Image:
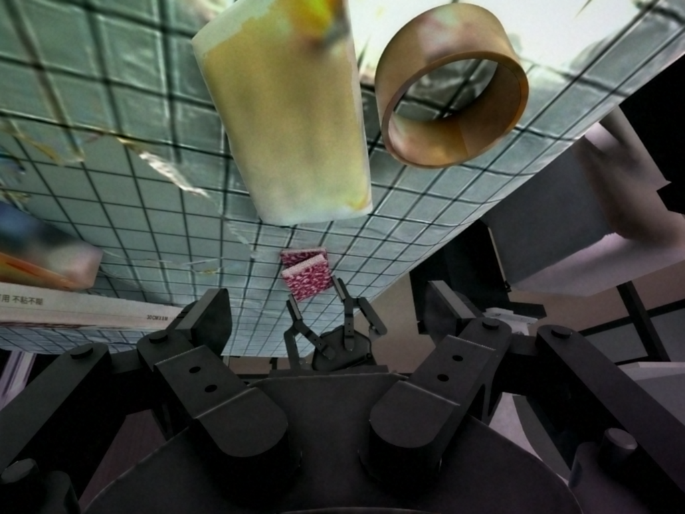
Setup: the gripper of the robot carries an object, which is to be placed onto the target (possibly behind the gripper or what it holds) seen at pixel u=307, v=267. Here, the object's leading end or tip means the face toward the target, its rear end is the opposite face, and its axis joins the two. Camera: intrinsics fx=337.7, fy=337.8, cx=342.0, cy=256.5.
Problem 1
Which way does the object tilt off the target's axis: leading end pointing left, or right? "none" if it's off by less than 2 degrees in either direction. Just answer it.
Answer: left

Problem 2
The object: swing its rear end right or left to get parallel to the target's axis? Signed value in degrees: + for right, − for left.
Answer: -21

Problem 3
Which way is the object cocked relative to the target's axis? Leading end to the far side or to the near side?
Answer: far side

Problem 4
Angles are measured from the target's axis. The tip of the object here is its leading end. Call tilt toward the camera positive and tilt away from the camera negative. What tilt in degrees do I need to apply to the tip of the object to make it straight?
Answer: +4°

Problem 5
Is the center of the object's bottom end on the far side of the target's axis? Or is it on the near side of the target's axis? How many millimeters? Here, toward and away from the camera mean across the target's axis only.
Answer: Hard to tell from this view: somewhere between 6.0 mm to the near side and 7.0 mm to the far side. I'd look again from closer, or from another side.
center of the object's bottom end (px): [307, 276]
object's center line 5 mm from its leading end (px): [308, 279]
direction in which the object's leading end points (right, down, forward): [-0.41, -0.79, 0.45]
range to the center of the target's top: 47.0 cm
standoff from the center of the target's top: 14.1 mm
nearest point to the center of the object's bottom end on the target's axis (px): [307, 276]
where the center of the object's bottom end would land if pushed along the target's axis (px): [307, 267]
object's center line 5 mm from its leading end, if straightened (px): [307, 280]
